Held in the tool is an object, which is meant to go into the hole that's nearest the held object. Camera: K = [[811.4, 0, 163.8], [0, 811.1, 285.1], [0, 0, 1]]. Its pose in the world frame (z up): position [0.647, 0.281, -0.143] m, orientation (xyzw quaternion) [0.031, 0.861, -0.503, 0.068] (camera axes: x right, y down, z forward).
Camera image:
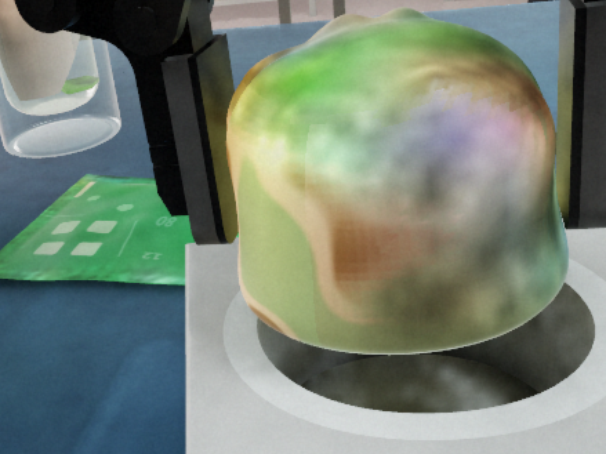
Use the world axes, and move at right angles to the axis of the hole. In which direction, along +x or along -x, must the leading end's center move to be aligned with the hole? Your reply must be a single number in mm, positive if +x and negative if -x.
-2.5
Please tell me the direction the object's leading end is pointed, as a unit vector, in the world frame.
[-0.04, 0.06, -1.00]
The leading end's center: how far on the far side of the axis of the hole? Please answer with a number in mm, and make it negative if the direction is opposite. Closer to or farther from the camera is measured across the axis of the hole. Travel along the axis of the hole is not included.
5.2
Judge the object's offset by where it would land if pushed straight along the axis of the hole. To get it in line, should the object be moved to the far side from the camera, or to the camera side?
To the camera side, 5.2 mm.
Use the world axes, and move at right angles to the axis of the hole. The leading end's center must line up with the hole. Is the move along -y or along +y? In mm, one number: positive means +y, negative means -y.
5.9
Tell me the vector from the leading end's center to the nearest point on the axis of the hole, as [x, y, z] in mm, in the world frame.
[-2.5, 5.9, 0.0]
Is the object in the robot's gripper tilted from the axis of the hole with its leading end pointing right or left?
Right
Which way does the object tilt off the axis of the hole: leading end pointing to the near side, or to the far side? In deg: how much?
Near side, 3 degrees
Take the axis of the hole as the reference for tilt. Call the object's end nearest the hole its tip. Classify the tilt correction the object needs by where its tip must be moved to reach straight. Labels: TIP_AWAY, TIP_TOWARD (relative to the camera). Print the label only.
TIP_AWAY
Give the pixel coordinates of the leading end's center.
(396, 280)
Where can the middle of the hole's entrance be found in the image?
(416, 315)
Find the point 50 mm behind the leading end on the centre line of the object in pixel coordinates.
(378, 26)
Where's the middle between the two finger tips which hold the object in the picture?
(388, 209)
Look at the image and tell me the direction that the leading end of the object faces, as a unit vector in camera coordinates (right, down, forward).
[0.18, 0.89, 0.43]
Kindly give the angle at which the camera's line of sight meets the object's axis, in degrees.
63 degrees
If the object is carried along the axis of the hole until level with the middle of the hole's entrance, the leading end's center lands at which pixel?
(396, 301)
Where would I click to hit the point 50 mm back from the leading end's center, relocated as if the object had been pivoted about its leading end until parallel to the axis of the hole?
(393, 28)
